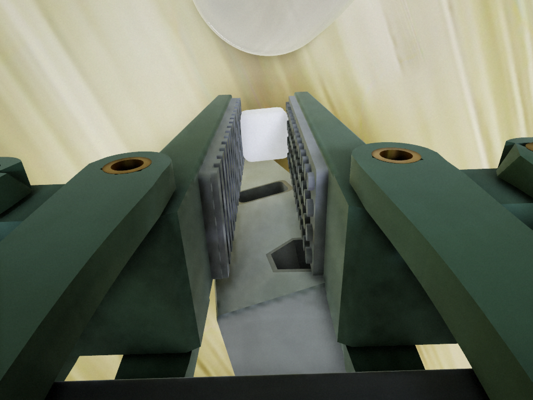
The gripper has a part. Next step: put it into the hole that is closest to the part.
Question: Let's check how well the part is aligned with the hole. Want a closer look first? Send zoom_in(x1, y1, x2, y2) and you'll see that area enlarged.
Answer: zoom_in(230, 80, 370, 220)
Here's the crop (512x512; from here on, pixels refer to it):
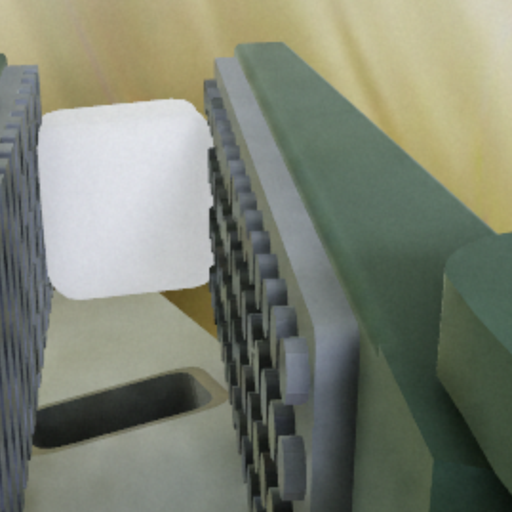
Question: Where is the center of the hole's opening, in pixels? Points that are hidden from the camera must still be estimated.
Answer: (115, 408)
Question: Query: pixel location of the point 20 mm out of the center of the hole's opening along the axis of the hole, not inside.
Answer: (68, 215)
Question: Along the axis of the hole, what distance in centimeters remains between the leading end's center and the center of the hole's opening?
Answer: 1.3 cm
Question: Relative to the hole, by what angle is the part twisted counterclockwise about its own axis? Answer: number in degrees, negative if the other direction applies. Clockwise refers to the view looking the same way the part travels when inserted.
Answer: -5.3
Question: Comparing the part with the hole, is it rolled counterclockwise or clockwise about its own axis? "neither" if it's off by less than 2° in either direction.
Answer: clockwise
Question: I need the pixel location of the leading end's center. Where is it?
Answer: (132, 281)
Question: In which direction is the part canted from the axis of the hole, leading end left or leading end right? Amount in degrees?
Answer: left, 7.9°
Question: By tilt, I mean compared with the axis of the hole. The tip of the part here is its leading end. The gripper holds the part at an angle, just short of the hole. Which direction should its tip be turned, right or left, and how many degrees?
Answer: Right, 7.9 degrees
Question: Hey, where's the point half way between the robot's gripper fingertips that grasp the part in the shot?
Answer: (125, 183)
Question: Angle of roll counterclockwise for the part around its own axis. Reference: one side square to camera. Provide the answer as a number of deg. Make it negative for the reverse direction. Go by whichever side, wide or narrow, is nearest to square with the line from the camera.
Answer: 4.6
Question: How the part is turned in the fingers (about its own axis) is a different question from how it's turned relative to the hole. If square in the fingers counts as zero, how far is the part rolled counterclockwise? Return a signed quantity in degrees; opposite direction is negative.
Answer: 5.6
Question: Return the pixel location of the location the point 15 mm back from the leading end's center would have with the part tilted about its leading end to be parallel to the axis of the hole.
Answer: (96, 125)
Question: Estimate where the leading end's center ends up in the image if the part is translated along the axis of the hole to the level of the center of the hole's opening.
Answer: (161, 403)
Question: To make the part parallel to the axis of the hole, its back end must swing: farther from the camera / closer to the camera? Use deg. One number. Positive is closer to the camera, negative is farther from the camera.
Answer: -6.2
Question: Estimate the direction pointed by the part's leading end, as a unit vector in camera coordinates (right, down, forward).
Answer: [0.08, 0.91, 0.41]
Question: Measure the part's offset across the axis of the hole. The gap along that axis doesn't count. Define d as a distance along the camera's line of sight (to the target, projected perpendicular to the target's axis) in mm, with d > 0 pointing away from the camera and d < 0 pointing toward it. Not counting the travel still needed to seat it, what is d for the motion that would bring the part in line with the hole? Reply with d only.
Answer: 2
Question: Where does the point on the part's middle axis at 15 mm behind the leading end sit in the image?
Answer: (119, 124)
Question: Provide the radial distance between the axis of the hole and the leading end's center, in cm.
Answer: 0.5 cm
